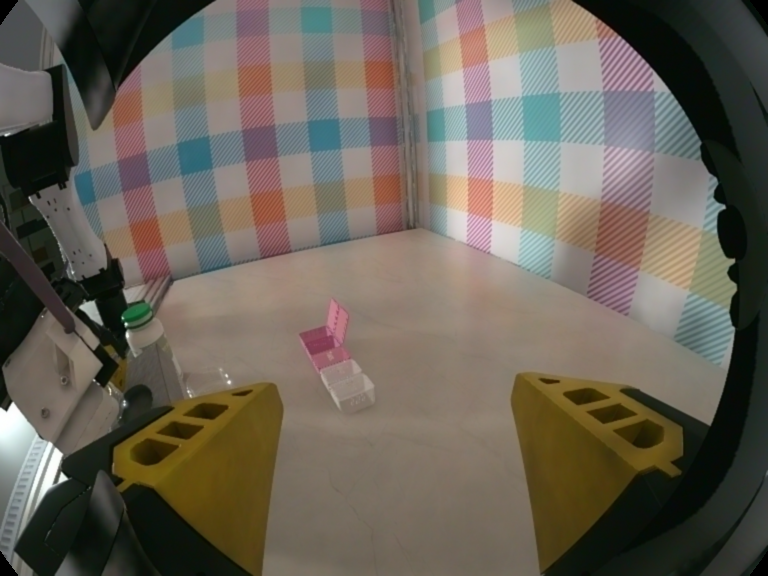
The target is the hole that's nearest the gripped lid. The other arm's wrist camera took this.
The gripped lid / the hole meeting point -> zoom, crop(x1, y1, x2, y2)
crop(50, 350, 170, 470)
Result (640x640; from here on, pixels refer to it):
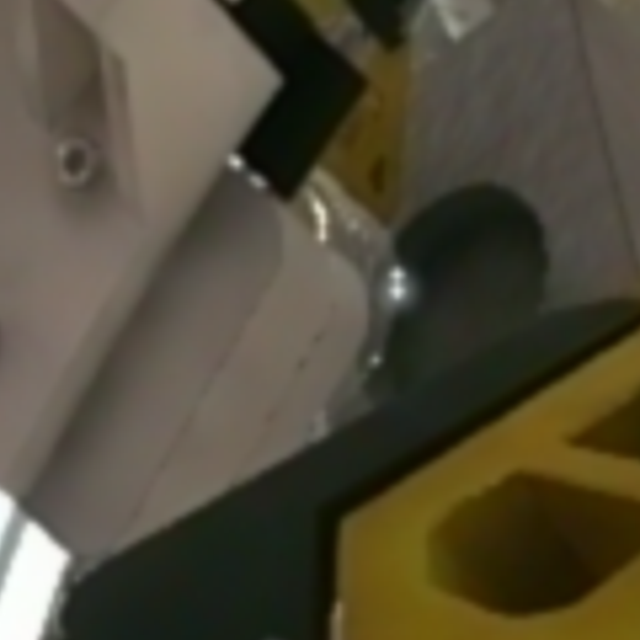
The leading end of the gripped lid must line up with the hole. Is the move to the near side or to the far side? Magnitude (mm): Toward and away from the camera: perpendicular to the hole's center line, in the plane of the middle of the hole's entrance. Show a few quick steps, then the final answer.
Leading end at (316, 320), hole at (447, 302)
Gap along the axis ≈ 3.1 mm
Pushed straight in, it lands at (329, 329)
Its miss has a component of 89.5 px to the far side
Scale that way ≈ 3.76 px/mm
Offset = 89.5 / 3.76 = 23.8 mm
=> Near side, 23.8 mm
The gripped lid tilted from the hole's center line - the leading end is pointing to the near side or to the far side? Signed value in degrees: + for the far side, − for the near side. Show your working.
If it were straight, the gripped lid would be seen about 56° from end-on
It's seen about 55° from end-on
Its back end leans 56 - 55 = 1° to the near side, so its leading end points to the far side
=> +1
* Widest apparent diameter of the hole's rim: 262 px
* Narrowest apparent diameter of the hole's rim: 167 px
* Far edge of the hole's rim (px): (382, 256)
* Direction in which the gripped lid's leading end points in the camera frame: [0.09, 0.73, 0.68]
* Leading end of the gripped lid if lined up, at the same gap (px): (434, 292)
